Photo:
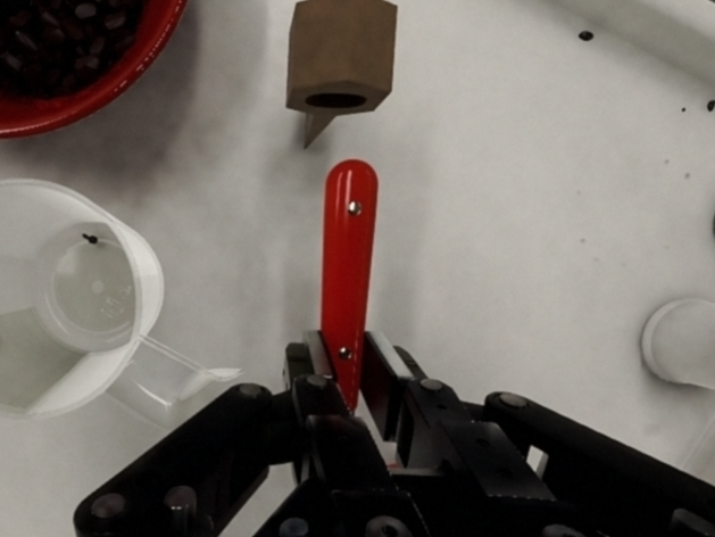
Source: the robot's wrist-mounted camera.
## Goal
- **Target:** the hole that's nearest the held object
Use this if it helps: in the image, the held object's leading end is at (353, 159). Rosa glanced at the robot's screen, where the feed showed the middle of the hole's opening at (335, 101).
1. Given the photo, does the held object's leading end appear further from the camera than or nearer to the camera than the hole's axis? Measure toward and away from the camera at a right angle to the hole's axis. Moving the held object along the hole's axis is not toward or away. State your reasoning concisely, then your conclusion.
Leading end at (353, 159), hole at (335, 101)
Gap along the axis ≈ 21.0 mm
Pushed straight in, it lands at (357, 94)
Its miss has a component of 5.4 px nearer to the camera
Scale that way ≈ 1.04 px/mm
Offset = 5.4 / 1.04 = 5.2 mm
=> Nearer

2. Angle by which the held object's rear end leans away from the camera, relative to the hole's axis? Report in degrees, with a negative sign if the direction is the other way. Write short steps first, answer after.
If it were straight, the held object would be seen about 78° from end-on
It's seen about 81° from end-on
Its rear end leans 81 - 78 = 3° further from the camera, so its leading end points nearer to the camera
=> 3

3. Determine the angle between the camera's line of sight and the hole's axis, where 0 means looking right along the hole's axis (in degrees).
71 degrees

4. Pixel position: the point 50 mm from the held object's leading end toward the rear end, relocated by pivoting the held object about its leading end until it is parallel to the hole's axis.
(344, 307)

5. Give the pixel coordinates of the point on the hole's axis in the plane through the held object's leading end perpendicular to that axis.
(331, 162)

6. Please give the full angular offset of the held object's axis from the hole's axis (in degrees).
4 degrees
